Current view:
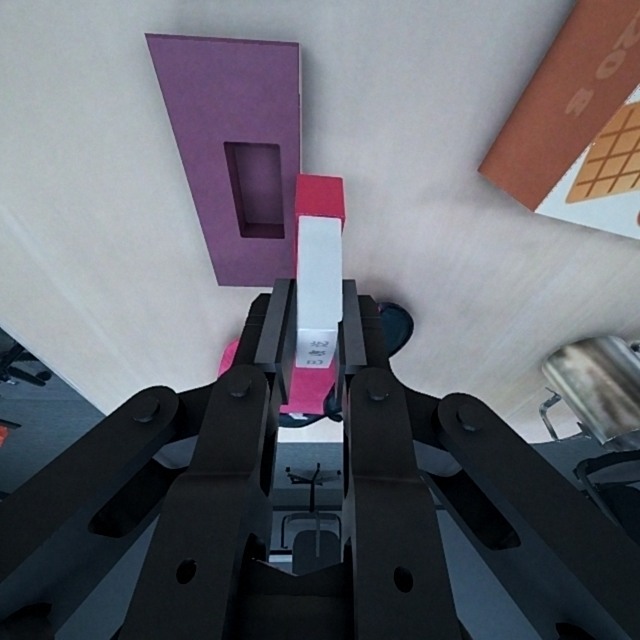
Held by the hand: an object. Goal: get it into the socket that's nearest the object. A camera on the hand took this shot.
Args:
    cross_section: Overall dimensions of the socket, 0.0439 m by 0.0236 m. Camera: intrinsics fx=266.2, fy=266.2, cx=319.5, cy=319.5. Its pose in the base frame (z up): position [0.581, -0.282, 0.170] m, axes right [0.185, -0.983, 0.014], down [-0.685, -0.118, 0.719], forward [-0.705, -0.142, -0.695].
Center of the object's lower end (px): (316, 215)
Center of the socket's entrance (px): (257, 196)
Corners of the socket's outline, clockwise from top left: (222, 141), (279, 143), (285, 239), (240, 237)
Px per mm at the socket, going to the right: 2.2
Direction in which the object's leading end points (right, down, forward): [0.00, -0.88, 0.48]
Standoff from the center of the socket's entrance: 16 mm
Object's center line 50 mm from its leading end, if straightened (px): (317, 286)
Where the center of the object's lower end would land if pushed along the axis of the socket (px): (316, 201)
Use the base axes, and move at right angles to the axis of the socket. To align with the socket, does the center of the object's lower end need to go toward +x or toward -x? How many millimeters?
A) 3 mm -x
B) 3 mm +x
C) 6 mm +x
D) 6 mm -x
A
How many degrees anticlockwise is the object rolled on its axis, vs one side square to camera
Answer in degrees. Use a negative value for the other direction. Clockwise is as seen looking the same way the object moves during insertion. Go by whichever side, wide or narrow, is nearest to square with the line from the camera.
-5
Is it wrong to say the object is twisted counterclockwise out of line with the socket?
Yes
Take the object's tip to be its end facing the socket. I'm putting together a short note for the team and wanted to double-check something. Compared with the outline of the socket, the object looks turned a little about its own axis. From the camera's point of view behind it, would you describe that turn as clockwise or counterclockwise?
Clockwise
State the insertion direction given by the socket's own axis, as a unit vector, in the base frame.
[0.00, 0.00, -1.00]
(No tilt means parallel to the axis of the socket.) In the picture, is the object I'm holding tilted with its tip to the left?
Yes
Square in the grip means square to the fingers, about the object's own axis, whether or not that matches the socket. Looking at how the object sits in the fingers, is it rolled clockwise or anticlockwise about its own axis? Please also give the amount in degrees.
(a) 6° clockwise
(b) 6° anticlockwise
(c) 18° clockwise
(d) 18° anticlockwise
a
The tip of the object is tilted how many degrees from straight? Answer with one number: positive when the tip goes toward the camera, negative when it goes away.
+15°
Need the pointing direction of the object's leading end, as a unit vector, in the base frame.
[0.27, 0.04, -0.96]
